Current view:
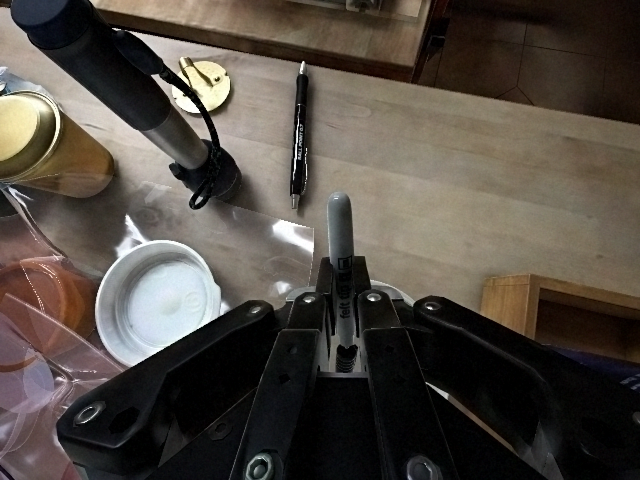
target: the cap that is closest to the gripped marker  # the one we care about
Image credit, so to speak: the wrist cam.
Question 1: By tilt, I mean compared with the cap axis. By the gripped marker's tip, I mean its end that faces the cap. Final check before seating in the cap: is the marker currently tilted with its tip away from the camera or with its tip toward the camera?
It is tilted with its tip 2° away from the camera.
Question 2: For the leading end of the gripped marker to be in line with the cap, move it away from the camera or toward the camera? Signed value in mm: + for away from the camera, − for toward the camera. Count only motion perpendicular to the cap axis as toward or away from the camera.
-0.1
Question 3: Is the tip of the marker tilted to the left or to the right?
The tip is tilted to the right.
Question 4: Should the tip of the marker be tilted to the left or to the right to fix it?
The tip should be tilted to the left.
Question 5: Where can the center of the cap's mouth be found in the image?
(346,350)
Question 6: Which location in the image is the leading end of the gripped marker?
(346,347)
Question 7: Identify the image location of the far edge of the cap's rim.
(347,343)
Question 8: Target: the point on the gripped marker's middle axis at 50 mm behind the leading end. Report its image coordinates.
(343,289)
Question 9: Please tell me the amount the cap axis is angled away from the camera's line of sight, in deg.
36 degrees
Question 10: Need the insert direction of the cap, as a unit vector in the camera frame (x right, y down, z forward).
[-0.02, 0.84, 0.54]
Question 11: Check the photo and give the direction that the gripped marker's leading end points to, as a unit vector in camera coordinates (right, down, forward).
[0.09, 0.83, 0.56]
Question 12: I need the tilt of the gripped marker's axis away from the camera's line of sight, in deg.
34 degrees
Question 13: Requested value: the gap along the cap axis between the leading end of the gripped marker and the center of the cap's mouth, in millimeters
2.8 mm
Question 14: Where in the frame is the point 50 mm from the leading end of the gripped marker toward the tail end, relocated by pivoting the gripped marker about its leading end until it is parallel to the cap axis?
(353,287)
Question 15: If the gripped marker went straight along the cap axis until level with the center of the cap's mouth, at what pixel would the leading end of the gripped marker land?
(346,350)
